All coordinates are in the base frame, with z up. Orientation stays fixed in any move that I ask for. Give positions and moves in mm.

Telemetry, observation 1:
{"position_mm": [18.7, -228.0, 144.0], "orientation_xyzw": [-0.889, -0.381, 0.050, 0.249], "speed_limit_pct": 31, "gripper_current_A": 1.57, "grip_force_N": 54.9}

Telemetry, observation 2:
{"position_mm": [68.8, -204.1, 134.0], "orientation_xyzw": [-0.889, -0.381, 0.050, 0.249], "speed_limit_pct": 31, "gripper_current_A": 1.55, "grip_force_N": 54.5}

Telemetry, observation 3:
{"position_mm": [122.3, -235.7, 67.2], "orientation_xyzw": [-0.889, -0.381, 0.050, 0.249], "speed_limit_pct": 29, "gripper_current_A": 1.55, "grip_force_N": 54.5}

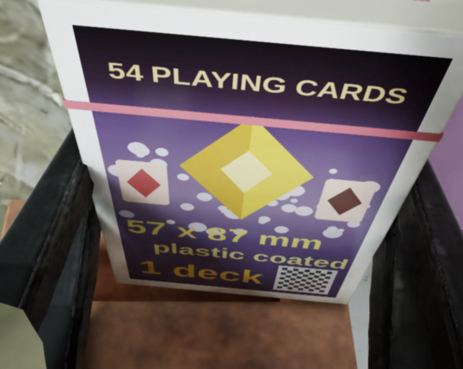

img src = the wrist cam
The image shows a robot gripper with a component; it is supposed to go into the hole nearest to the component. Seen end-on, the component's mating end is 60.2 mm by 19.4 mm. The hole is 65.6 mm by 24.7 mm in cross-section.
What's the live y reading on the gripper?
-235.7

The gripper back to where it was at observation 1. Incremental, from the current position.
[-103.6, 7.7, 76.8]

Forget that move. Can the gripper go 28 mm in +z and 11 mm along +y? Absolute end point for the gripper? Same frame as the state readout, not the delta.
[122.3, -224.7, 95.2]
